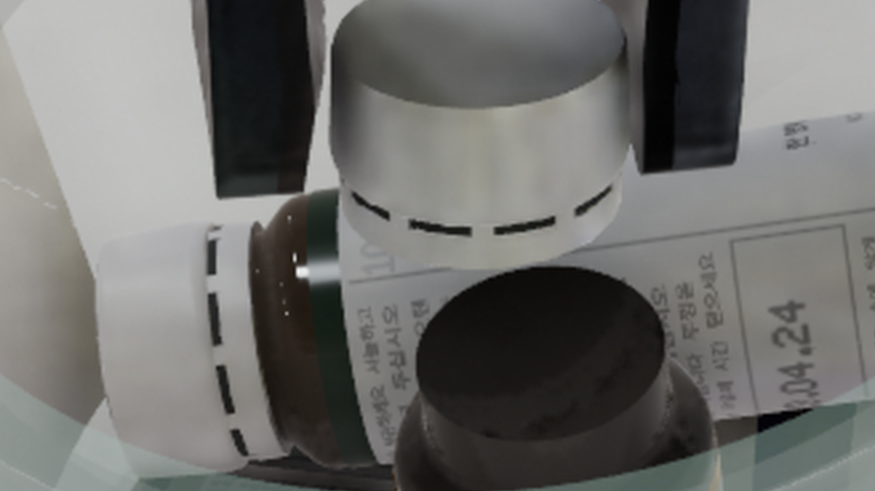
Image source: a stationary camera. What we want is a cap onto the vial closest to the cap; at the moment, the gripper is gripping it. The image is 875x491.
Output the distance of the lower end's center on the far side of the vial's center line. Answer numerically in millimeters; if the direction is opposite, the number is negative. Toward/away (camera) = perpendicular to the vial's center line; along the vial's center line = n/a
+11.8

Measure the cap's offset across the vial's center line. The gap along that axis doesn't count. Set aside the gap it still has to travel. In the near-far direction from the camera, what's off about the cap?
It's too far from the camera.

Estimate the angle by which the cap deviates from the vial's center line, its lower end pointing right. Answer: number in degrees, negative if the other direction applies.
-7

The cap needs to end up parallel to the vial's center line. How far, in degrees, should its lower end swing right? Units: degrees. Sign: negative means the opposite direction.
+7

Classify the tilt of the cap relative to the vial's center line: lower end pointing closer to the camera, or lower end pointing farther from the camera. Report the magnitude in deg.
11 deg closer

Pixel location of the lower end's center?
[480, 198]

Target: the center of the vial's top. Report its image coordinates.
[539, 351]

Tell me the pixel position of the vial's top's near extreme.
[553, 440]

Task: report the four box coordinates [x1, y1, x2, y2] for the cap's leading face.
[340, 129, 620, 270]

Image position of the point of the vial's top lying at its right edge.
[665, 332]

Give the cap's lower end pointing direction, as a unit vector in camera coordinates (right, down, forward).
[0.05, 0.82, 0.57]

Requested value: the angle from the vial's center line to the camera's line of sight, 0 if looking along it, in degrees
46

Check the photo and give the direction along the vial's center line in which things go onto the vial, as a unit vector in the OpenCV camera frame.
[0.16, 0.68, 0.71]

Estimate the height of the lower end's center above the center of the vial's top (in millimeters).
5.1

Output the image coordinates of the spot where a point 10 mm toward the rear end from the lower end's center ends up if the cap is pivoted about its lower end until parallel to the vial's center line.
[465, 95]

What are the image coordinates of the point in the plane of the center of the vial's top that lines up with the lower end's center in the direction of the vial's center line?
[488, 249]

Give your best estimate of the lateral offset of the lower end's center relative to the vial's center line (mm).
12.0
